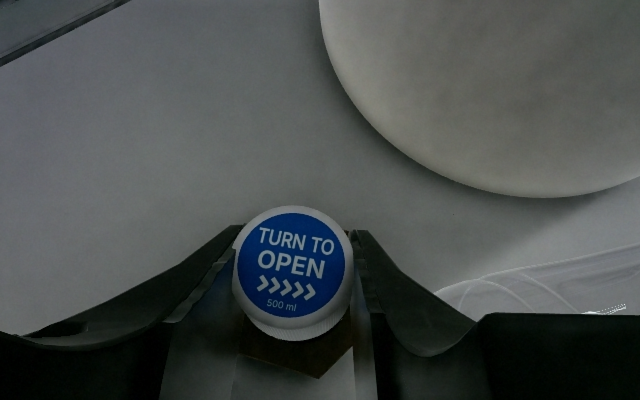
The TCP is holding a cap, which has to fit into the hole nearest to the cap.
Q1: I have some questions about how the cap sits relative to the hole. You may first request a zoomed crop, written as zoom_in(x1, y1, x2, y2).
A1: zoom_in(170, 190, 380, 400)
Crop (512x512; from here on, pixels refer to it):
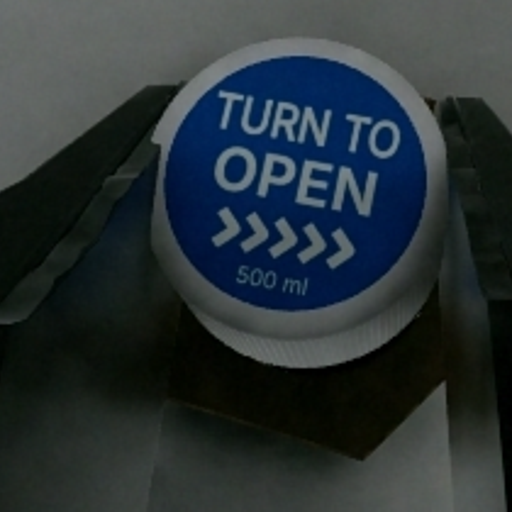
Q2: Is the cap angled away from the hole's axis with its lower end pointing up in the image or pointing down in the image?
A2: down
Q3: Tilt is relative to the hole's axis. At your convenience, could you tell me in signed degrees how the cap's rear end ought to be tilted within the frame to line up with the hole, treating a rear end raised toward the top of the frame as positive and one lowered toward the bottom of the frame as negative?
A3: -7°
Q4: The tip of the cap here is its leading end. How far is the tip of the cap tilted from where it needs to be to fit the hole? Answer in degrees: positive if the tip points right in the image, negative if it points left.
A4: +2°
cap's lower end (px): (307, 224)
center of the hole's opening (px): (314, 248)
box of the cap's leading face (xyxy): [167, 91, 447, 368]
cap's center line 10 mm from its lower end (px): (300, 200)
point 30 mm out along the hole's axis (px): (306, 220)
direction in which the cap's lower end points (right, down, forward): [0.02, 0.38, 0.93]
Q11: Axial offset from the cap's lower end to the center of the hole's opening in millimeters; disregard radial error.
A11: Unclear when looking along the axis: roughly 23 to 41 mm. A look from the side would settle it.
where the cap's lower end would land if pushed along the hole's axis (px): (315, 251)
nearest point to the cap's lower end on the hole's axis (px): (306, 220)
